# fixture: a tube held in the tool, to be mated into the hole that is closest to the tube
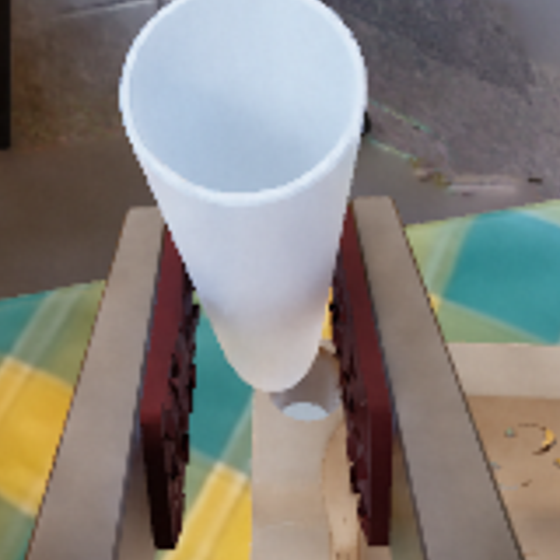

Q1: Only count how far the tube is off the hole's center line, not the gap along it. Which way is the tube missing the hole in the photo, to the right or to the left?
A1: It's missing it to the left.
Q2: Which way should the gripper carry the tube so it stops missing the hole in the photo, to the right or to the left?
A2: It should carry it to the right.
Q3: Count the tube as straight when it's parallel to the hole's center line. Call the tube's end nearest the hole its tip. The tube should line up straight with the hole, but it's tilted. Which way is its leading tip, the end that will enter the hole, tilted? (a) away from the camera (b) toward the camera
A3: a
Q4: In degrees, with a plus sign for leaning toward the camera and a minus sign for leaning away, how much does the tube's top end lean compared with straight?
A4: +14°
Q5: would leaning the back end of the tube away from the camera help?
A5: yes
